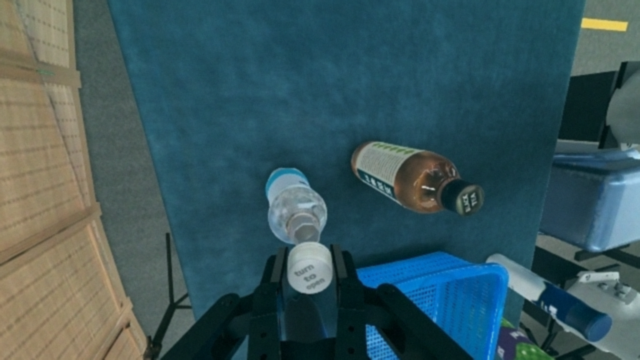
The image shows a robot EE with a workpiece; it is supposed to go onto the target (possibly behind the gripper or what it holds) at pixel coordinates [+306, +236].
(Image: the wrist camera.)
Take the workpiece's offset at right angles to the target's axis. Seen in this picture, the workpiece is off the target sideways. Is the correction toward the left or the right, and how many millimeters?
Toward the right, 4.1 mm

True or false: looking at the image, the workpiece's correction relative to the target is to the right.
True

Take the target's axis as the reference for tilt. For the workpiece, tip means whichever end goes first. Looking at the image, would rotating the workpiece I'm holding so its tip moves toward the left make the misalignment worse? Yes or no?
No

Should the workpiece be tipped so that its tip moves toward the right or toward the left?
Its tip should move toward the left.

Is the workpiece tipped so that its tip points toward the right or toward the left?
Its tip points toward the right.
